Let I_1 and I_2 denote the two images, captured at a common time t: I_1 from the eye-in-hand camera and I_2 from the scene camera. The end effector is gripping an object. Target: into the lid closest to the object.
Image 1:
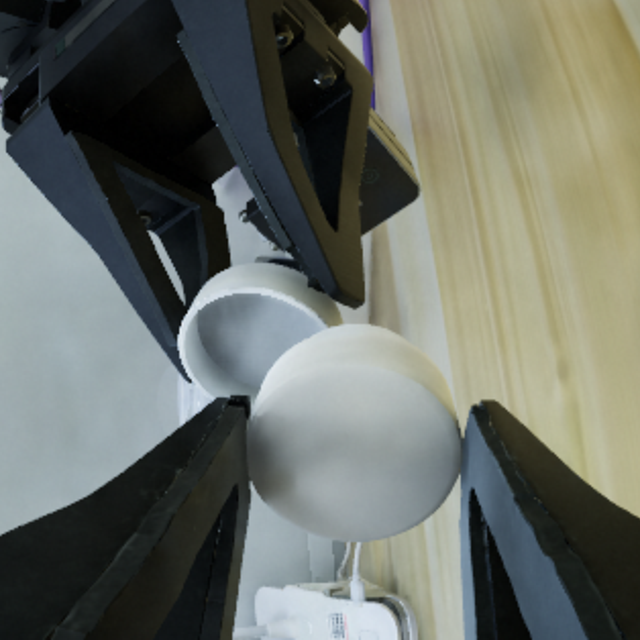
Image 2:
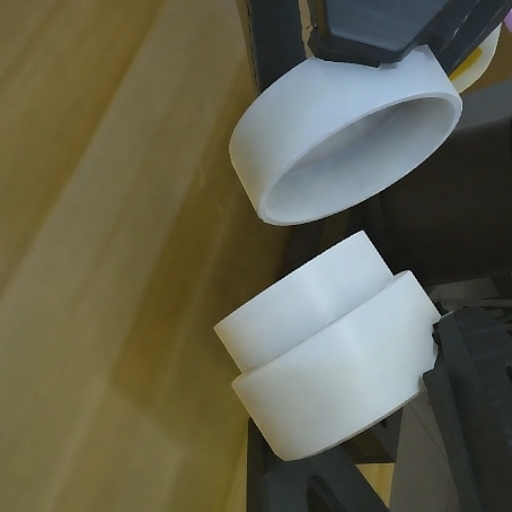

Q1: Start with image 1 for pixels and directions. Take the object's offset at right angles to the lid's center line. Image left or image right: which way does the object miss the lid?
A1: Image right
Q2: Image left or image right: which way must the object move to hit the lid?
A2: Image left
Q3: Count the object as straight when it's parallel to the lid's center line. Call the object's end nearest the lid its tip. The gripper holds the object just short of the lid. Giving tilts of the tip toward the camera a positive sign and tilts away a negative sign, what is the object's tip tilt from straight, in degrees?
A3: -14.0°
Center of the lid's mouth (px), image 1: (258, 359)
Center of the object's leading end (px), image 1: (357, 395)
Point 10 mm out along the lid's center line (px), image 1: (247, 390)
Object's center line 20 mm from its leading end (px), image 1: (353, 449)
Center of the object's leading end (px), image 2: (287, 280)
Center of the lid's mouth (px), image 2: (358, 165)
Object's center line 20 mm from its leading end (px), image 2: (355, 384)
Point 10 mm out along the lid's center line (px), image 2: (390, 221)
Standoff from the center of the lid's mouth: 8.1 mm
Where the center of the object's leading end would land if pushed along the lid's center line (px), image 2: (266, 237)
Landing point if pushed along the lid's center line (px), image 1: (359, 369)
